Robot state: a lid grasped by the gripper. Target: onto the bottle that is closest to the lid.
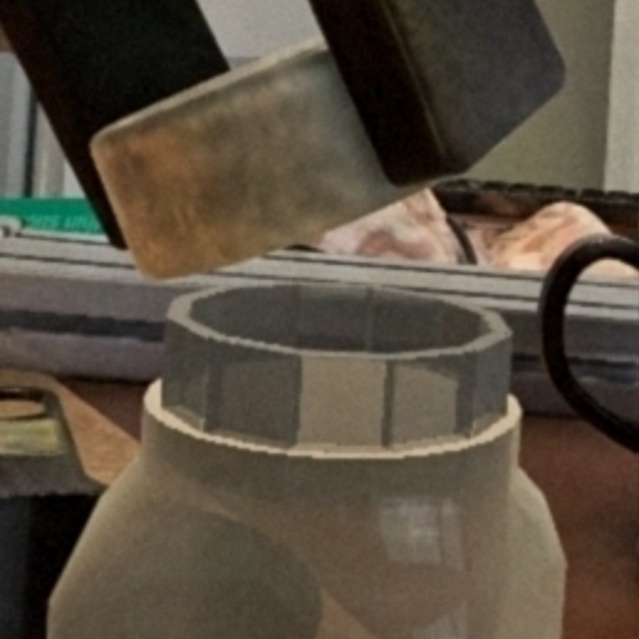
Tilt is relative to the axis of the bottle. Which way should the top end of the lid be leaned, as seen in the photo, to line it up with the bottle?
Right
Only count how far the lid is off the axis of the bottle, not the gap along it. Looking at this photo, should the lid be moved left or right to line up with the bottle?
It should be moved right.
